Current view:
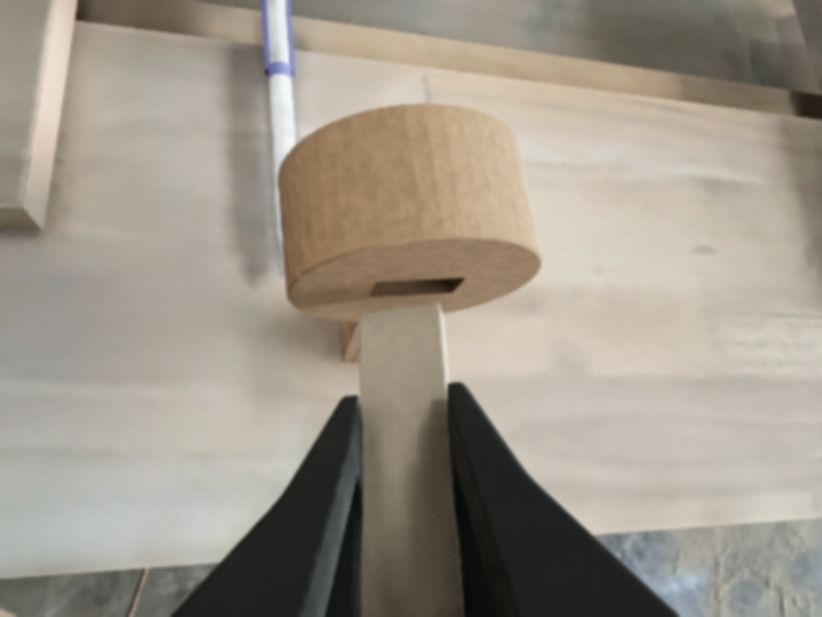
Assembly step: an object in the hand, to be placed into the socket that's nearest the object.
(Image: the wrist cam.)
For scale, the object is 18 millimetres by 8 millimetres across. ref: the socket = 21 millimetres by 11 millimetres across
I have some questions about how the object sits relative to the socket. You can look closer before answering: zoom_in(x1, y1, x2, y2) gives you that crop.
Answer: zoom_in(140, 200, 550, 610)
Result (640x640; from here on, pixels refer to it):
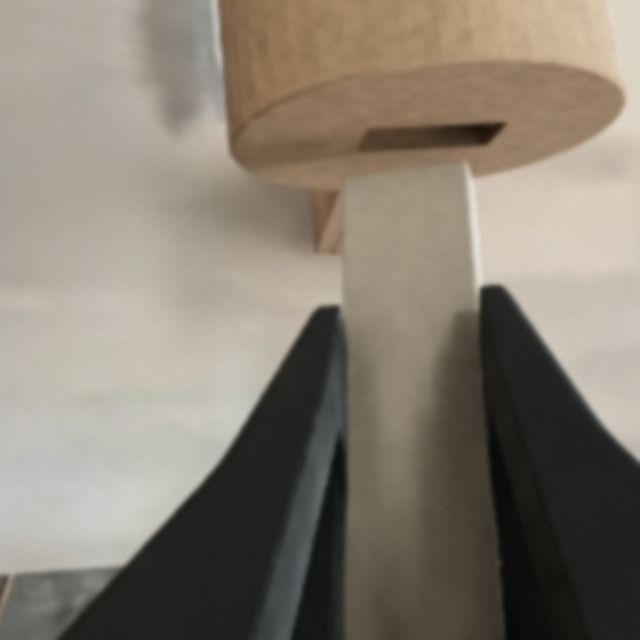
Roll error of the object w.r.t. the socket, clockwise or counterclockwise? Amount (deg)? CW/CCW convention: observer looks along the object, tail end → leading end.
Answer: Counterclockwise, 23°
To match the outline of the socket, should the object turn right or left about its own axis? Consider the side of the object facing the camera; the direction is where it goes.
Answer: Right
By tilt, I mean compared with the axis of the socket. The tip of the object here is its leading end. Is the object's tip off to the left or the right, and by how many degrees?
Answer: The right, 4°
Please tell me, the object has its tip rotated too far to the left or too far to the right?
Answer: Too far to the right.
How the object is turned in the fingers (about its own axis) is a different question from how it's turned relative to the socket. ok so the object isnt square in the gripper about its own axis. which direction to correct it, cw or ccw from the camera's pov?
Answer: cw
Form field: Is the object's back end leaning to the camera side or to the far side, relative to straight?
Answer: The back end leans 16° to the camera side.
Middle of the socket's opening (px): [430, 137]
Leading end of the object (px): [409, 182]
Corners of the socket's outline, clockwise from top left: [367, 128], [508, 122], [485, 145], [354, 152]
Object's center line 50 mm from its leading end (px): [425, 548]
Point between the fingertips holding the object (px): [411, 332]
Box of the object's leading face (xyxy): [342, 159, 474, 203]
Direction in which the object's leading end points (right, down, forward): [-0.05, -0.85, 0.52]
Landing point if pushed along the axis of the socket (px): [404, 140]
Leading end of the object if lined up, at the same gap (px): [436, 179]
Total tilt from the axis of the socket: 17°
